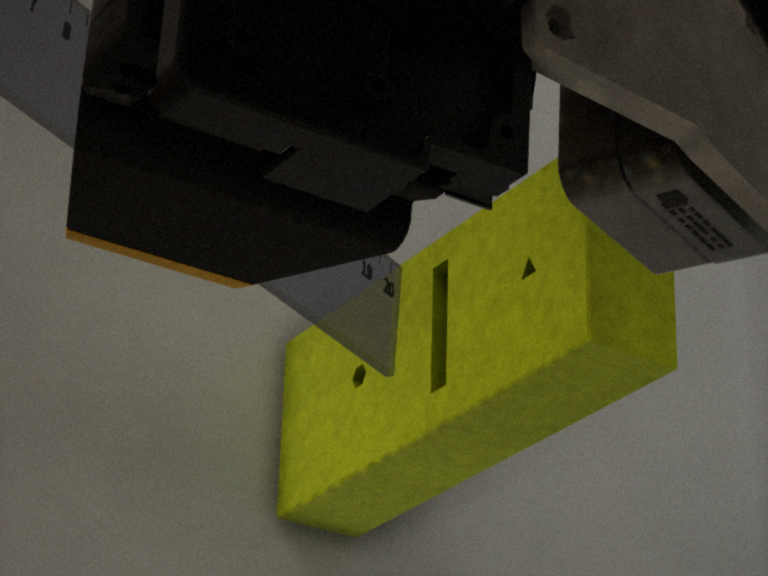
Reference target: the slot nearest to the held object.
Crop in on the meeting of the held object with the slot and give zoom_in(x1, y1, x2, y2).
zoom_in(270, 180, 520, 430)
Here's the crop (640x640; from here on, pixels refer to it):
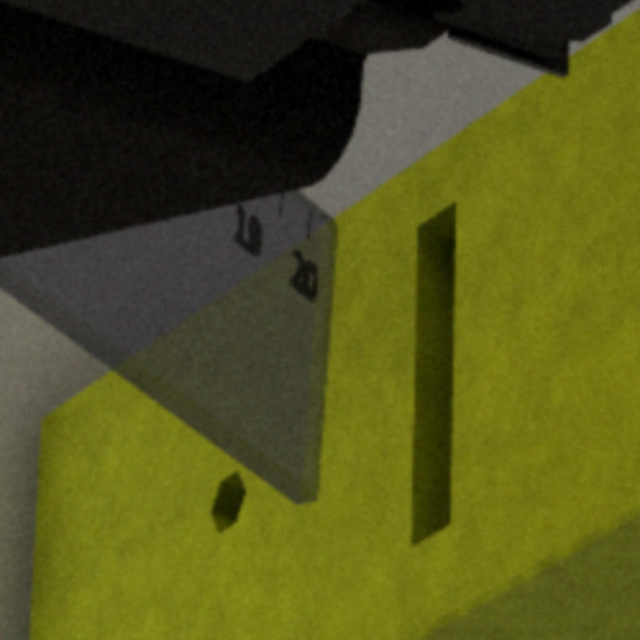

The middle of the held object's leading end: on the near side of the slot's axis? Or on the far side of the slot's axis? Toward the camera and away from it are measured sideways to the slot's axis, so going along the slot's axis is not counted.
Far side

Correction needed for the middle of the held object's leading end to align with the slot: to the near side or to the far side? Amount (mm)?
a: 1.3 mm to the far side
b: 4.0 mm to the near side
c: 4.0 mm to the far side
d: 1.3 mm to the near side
b

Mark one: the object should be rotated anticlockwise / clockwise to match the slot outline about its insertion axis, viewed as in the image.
anticlockwise

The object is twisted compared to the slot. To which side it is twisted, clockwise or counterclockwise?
Clockwise

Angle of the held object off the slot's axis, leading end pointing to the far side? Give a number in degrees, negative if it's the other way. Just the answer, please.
+25

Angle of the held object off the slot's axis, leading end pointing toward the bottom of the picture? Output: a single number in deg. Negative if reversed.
+13

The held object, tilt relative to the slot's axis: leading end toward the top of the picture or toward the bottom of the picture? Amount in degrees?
Down, 13 degrees

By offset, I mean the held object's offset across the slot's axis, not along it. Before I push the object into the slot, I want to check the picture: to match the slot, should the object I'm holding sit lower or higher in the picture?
higher

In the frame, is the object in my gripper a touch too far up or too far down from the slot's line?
down

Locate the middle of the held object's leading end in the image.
x=319, y=363

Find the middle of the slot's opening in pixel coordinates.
x=433, y=372

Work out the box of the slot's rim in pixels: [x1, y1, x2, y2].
[410, 201, 456, 547]

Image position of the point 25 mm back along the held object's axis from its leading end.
x=176, y=252

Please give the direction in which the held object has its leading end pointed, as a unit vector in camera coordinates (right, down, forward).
[0.49, 0.39, 0.78]

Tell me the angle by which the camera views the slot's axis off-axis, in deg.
60 degrees

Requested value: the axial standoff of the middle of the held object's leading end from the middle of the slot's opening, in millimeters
9.2 mm

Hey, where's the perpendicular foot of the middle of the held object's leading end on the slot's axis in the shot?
x=347, y=345

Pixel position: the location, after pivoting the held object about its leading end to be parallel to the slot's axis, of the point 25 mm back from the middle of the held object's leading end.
x=78, y=288

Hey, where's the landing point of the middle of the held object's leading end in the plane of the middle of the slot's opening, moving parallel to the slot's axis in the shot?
x=405, y=390
